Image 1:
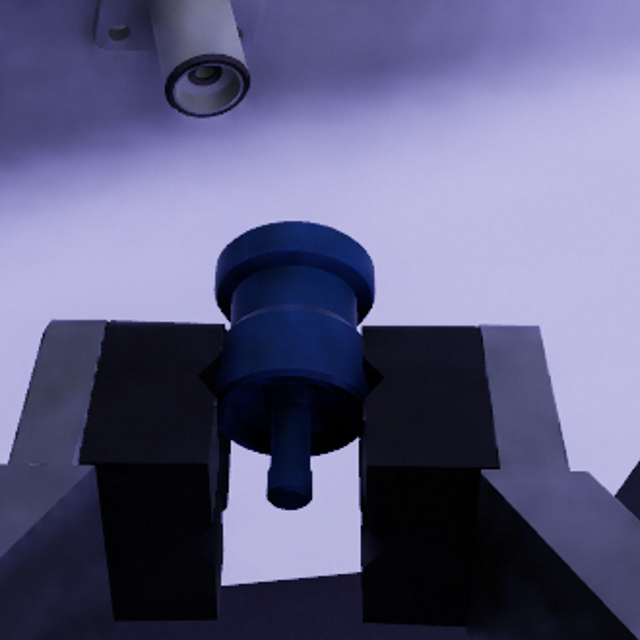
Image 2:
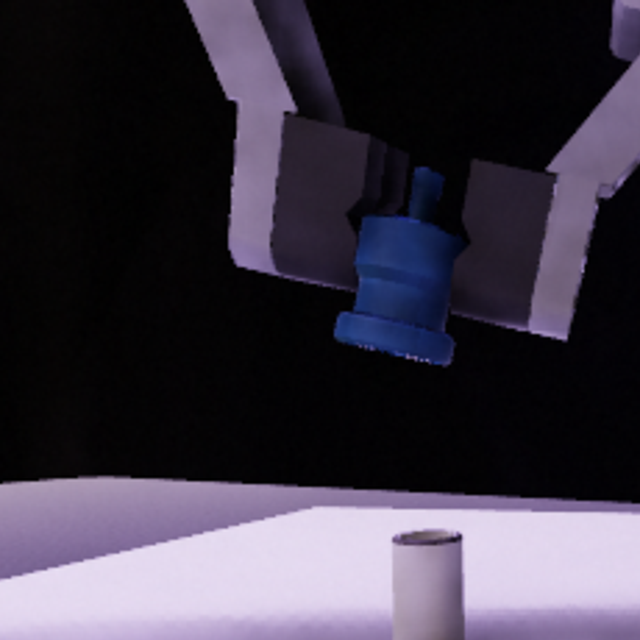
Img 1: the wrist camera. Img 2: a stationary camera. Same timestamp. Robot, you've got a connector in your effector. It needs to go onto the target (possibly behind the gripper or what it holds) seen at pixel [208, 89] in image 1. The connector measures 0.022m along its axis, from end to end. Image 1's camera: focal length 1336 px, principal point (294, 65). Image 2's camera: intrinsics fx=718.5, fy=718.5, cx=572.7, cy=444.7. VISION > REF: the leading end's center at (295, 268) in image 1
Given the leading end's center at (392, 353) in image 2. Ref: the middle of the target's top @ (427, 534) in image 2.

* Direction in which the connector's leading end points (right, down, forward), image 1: [0.02, -0.69, 0.72]
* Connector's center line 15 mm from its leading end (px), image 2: (418, 228)
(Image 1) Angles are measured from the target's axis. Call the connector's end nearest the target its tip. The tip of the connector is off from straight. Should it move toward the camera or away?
toward
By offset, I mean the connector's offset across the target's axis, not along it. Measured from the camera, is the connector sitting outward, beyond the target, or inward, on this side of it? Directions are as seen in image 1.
Outward
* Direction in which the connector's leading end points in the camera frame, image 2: [-0.22, 0.98, 0.05]
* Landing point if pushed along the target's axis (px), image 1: (250, 96)
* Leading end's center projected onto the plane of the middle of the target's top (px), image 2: (396, 532)
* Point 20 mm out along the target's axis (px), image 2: (424, 364)
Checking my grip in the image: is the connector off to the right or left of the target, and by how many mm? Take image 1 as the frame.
Right, 3.8 mm
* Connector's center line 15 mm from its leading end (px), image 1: (291, 421)
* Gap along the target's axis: 21.5 mm
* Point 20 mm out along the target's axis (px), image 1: (245, 250)
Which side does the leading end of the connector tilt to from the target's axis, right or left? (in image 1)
Right
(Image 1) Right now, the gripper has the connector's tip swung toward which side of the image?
Right
